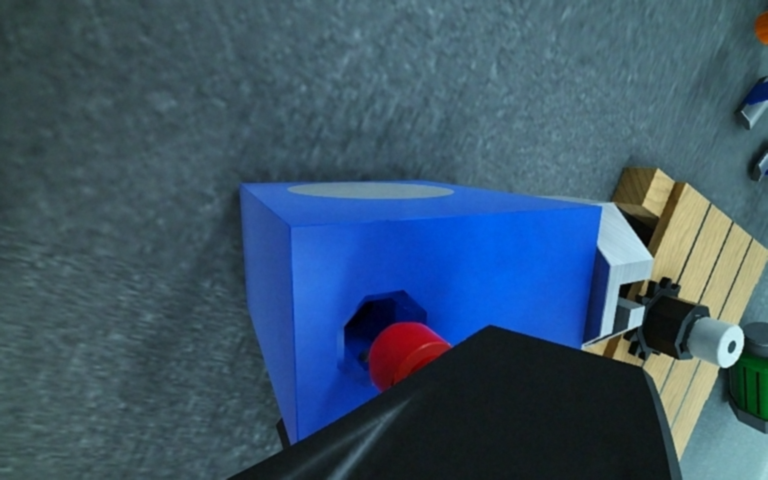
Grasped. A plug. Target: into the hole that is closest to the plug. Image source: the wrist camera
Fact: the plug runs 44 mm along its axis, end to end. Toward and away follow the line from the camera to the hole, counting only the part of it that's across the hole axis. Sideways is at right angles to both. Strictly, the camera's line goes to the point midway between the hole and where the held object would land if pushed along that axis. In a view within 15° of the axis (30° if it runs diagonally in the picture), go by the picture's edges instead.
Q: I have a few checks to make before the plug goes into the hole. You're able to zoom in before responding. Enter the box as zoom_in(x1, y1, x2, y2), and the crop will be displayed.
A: zoom_in(290, 270, 450, 430)
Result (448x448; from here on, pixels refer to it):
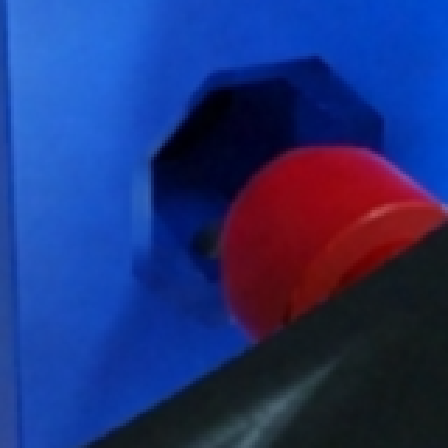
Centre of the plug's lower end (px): x=290, y=218
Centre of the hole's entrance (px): x=262, y=193
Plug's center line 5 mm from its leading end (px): x=326, y=253
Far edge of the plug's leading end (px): x=333, y=261
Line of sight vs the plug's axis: 45°
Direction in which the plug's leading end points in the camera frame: [-0.49, -0.28, 0.83]
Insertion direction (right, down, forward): [-0.43, -0.20, 0.88]
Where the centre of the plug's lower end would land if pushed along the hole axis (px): x=267, y=195
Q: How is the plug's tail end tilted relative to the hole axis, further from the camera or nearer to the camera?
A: Further
